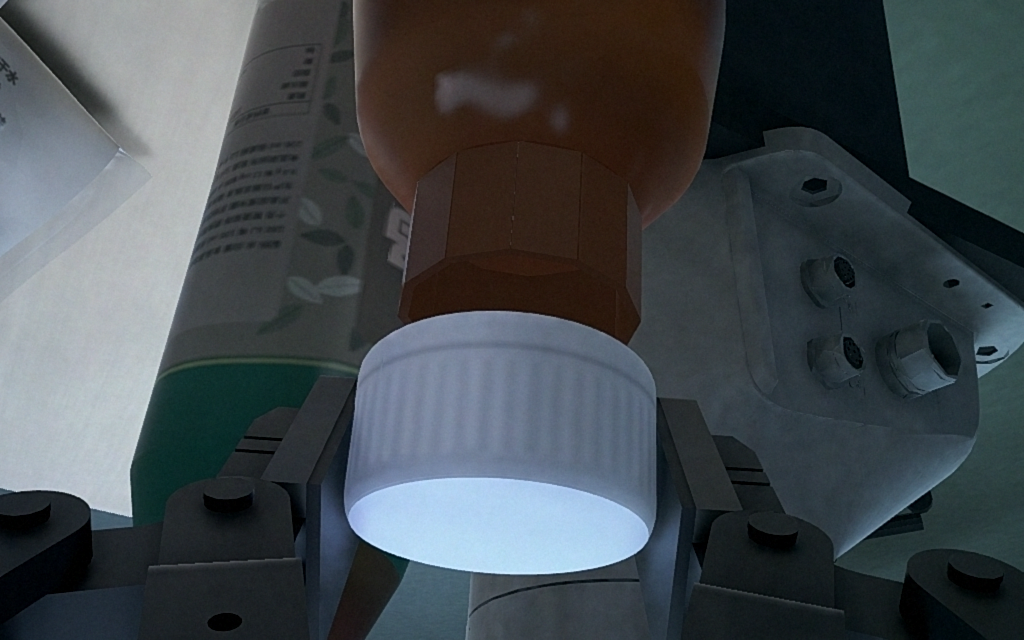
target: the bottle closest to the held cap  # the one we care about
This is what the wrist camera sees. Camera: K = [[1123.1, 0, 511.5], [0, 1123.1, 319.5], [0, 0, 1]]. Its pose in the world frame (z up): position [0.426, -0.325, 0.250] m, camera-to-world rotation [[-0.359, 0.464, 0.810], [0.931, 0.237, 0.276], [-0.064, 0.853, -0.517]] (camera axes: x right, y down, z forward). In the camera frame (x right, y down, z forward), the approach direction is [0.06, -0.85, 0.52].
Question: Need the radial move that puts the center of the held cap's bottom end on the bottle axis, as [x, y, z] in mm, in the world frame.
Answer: [-0.1, 0.8, 0.0]
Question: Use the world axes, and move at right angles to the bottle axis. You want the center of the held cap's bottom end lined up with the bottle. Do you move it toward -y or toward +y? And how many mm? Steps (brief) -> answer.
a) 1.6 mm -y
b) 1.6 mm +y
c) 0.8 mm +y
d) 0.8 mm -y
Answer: Move to the right ≈ 0.8 mm, along [-0.33, 0.95, 0.00]
Move away from the viewer ≈ 0.2 mm, along [0.95, 0.33, 0.00]
y: 0.8 × 0.95 + 0.2 × 0.33 = 0.8 mm
Answer: c
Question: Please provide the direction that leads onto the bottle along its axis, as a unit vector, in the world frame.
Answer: [0.00, 0.00, -1.00]
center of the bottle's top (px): (518, 318)
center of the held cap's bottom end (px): (507, 378)
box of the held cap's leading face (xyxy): [361, 306, 654, 436]
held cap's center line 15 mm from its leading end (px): (500, 486)
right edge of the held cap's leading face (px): (653, 387)
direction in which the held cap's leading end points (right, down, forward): [0.05, -0.88, 0.48]
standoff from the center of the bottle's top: 9.4 mm
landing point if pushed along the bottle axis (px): (512, 317)
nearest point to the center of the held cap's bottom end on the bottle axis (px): (513, 379)
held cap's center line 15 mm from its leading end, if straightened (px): (499, 484)
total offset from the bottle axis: 0.8 mm
